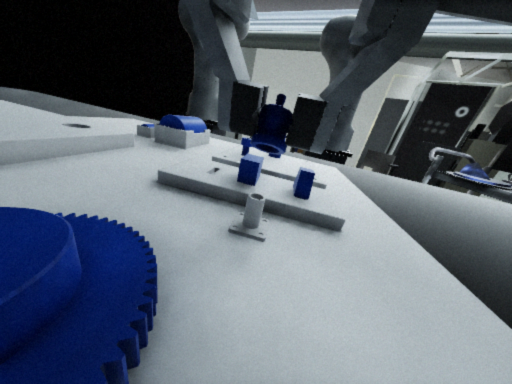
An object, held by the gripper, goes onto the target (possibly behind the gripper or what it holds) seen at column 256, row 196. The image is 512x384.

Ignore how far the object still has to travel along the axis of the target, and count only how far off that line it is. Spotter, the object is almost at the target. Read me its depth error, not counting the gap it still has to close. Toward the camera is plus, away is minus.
+2 mm
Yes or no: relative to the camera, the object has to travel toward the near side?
No
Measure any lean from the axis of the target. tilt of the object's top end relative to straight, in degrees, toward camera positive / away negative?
-22.7°
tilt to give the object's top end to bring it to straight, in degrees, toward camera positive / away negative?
+22.7°
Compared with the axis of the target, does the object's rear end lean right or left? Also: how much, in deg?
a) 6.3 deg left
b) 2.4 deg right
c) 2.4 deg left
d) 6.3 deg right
b
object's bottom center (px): (267, 148)
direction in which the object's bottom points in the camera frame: [-0.26, 0.96, -0.01]
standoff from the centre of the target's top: 22 mm
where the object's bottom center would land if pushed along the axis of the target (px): (256, 198)
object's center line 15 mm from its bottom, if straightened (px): (276, 108)
